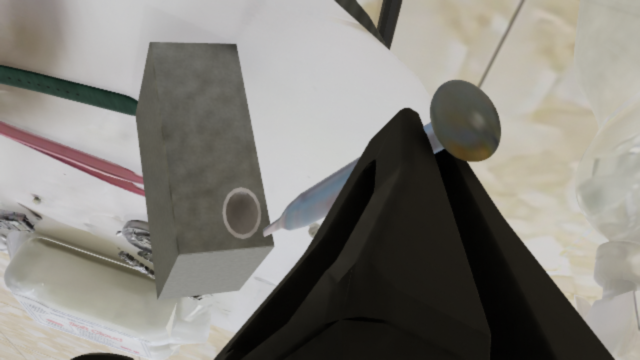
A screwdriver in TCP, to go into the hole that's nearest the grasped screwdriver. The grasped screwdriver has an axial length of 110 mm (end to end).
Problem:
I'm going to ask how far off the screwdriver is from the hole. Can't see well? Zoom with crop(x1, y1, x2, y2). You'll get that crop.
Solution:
crop(180, 180, 330, 330)
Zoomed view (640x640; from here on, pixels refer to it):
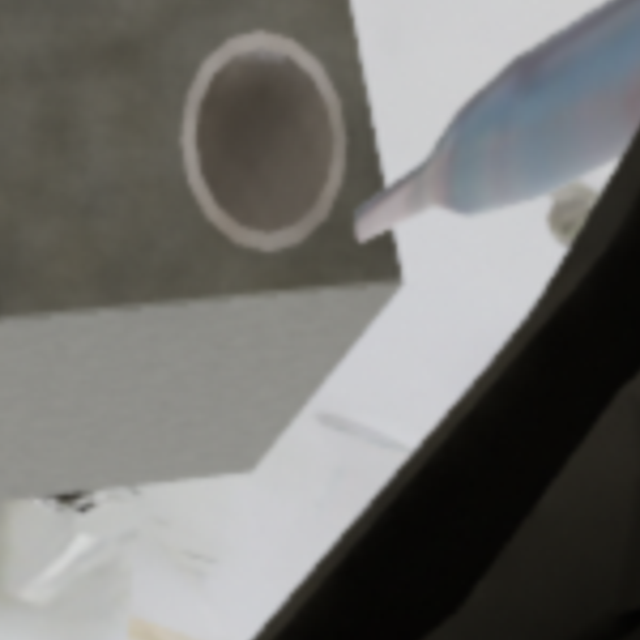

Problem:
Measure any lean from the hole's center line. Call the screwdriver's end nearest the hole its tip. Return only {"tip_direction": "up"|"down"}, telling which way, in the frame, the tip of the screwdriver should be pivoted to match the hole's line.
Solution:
{"tip_direction": "down"}

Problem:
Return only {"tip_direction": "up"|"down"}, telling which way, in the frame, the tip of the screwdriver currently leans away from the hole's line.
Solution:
{"tip_direction": "up"}

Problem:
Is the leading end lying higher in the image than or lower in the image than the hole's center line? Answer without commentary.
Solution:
Lower

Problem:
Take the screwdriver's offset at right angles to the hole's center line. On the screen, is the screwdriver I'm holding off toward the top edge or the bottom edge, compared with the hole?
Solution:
bottom

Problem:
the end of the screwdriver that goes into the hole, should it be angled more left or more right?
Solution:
right
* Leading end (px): [360, 224]
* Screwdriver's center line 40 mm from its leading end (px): [581, 103]
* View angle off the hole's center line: 26 degrees
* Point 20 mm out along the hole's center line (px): [327, 36]
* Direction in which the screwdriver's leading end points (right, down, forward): [-0.43, 0.26, 0.86]
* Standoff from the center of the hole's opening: 2.4 mm
